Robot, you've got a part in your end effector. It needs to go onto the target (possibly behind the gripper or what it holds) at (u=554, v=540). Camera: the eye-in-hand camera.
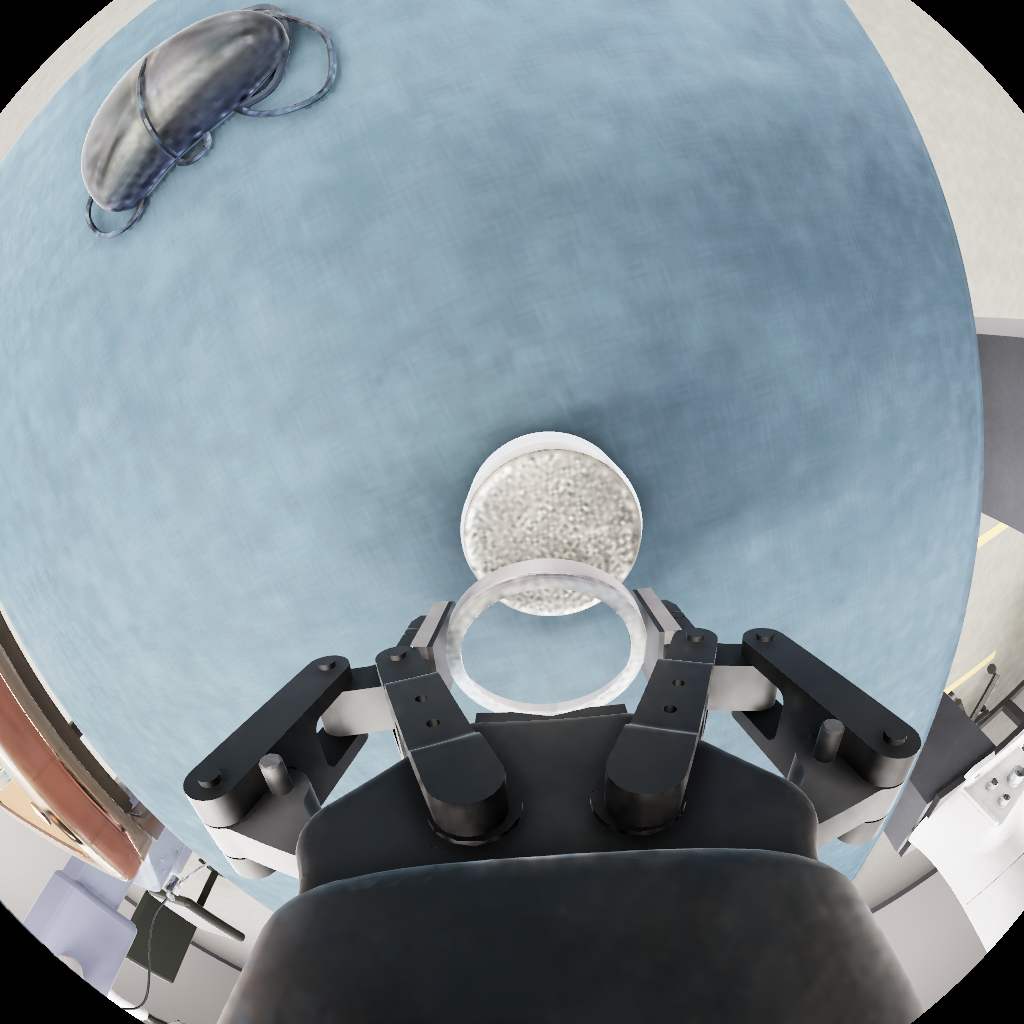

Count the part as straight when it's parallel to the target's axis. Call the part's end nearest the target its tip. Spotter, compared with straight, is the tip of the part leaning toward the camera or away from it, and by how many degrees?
Toward the camera, 5.4°
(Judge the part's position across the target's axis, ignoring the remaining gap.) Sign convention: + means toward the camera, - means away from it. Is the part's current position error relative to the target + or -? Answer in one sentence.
The error is -.
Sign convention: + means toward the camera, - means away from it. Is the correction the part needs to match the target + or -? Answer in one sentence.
The correction is +.
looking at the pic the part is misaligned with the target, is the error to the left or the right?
to the left
